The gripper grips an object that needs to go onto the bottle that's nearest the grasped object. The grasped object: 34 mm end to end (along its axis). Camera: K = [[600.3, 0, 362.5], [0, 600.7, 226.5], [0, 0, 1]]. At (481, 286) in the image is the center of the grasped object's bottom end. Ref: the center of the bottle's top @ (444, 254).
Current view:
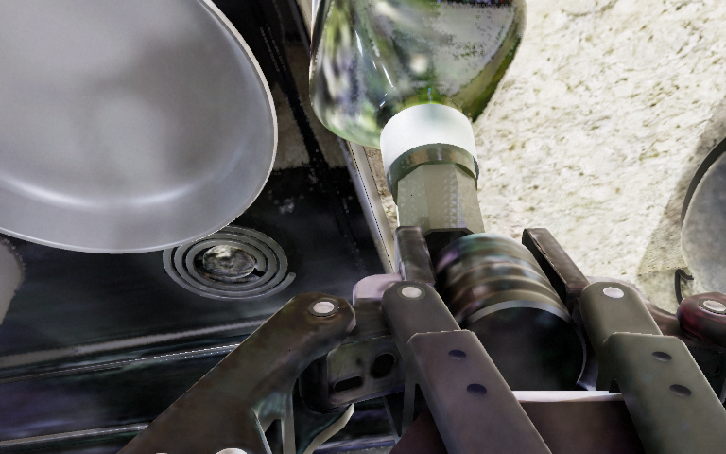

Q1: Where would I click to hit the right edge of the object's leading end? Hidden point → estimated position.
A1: (540, 274)

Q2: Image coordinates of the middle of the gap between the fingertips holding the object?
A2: (469, 256)

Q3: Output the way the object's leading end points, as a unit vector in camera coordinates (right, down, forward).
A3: [-0.02, -0.40, 0.92]

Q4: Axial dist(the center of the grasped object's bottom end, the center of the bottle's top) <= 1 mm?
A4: no

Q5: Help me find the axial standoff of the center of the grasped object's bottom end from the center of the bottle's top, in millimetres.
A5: 18.5 mm

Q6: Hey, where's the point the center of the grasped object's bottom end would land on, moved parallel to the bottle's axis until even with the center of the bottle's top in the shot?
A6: (470, 231)

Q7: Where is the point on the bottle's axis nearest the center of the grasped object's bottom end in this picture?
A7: (452, 307)

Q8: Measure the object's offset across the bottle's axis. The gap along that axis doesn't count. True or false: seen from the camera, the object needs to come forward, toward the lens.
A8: False

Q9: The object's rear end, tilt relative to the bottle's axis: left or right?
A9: right

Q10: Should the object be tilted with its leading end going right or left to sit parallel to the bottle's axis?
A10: right

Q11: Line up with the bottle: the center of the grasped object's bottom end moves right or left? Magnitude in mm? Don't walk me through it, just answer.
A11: left, 8.5 mm

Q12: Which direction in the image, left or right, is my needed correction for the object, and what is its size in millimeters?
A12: Left, 8.5 mm

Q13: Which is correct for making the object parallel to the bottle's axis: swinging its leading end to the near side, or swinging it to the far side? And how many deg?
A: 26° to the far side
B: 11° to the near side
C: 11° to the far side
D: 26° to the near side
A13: D

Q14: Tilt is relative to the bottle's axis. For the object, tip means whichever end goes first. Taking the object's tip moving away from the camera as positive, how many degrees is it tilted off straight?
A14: 26°

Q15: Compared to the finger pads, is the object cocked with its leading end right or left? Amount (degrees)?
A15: 0°
